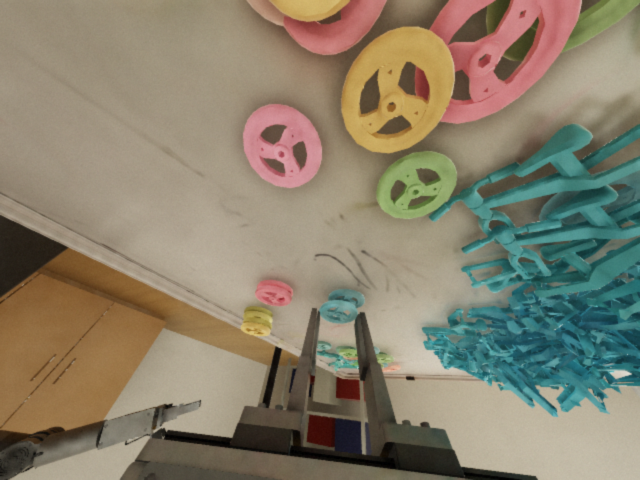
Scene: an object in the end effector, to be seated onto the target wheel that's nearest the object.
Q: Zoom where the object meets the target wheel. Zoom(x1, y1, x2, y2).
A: zoom(300, 260, 400, 360)
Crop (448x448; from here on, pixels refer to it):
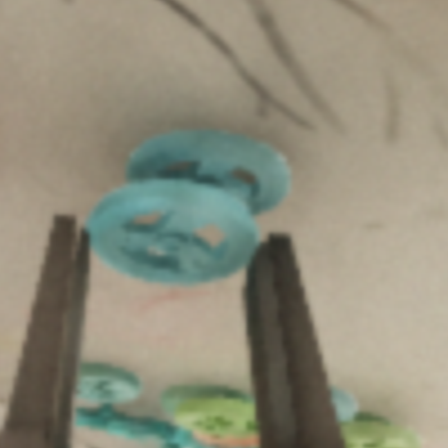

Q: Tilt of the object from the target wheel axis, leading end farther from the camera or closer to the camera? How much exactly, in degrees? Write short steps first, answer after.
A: If it were straight, the object would be seen about 66° from end-on
It's seen about 60° from end-on
Its rear end leans 66 - 60 = 6° closer to the camera, so its leading end points farther from the camera
So: 6° farther

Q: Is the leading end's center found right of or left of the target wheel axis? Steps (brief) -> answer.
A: Leading end at x=172, y=222, target wheel at x=206, y=190
Gap along the axis ≈ 6.3 mm
Pushed straight on, it lands at x=173, y=189
Its miss has a component of 33.0 px left
Scale that way ≈ 5.44 px/mm
Offset = 33.0 / 5.44 = 6.1 mm
So: Left

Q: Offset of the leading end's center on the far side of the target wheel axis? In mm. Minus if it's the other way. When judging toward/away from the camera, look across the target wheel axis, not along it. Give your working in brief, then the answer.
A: Leading end at x=172, y=222, target wheel at x=206, y=190
Gap along the axis ≈ 6.3 mm
Pushed straight on, it lands at x=173, y=189
Its miss has a component of 0.5 px farther from the camera
Scale that way ≈ 2.46 px/mm
Offset = 0.5 / 2.46 = 0.2 mm
So: +0.2

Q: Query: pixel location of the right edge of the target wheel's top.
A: x=289, y=195

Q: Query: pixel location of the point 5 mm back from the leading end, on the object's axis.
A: x=171, y=248

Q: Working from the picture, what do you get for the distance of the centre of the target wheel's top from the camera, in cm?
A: 16.4 cm

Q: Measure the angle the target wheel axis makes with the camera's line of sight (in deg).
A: 64
